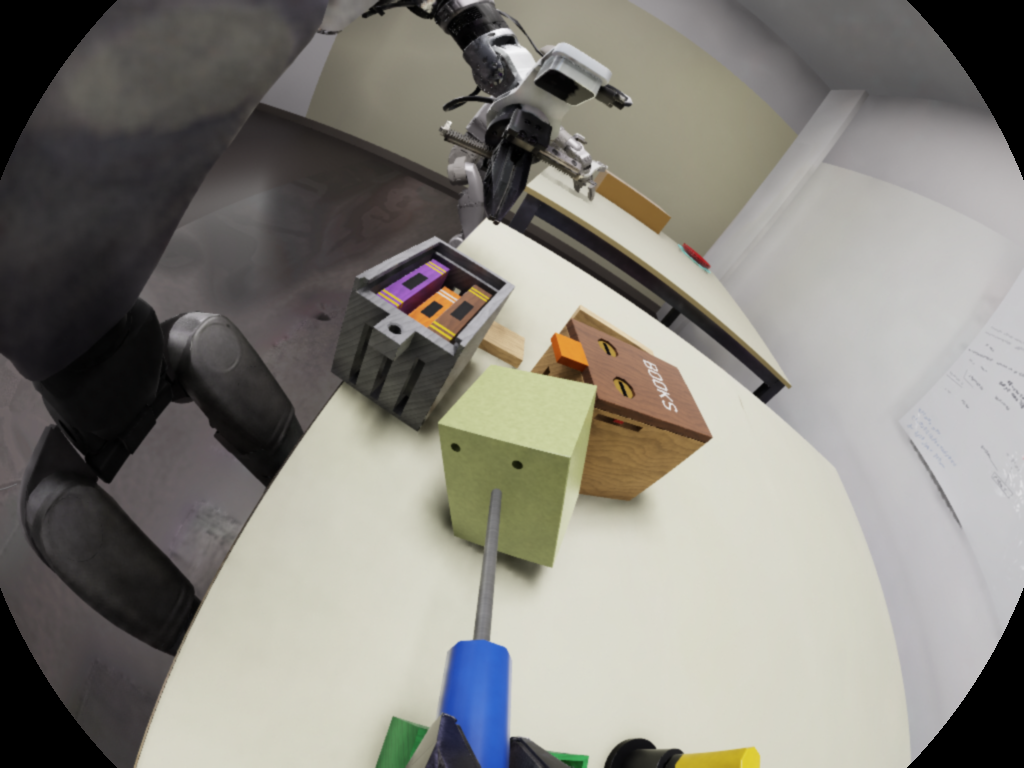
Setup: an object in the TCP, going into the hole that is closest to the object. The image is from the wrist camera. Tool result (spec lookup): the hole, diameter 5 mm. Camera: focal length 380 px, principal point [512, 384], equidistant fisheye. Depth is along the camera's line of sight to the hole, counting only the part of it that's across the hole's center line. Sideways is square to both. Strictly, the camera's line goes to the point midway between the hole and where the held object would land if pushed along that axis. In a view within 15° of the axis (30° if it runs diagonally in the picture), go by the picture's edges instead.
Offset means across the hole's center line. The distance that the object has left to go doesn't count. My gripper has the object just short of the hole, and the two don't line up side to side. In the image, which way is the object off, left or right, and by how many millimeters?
Left, 2.2 mm
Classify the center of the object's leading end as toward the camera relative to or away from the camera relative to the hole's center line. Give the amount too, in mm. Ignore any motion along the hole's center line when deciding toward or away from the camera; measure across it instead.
Away, 2.8 mm
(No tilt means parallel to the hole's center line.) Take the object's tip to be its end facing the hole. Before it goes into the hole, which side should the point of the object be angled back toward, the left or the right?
It should be angled back toward the right.
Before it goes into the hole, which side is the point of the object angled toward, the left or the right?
It's angled toward the left.
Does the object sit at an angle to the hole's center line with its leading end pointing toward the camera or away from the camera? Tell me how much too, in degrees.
Away, 20°
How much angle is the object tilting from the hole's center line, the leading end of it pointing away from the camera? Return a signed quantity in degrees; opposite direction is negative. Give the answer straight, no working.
20
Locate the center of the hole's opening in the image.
[517, 464]
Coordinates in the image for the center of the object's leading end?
[496, 490]
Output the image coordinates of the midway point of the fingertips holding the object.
[468, 740]
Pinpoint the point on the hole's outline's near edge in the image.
[519, 461]
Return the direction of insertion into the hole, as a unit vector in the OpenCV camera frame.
[0.36, -0.48, 0.80]
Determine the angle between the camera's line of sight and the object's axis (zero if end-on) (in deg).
34°
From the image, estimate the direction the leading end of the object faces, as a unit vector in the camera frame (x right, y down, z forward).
[0.02, -0.30, 0.95]
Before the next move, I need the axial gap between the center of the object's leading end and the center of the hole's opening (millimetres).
15.9 mm
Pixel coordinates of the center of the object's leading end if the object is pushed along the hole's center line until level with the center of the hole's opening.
[510, 466]
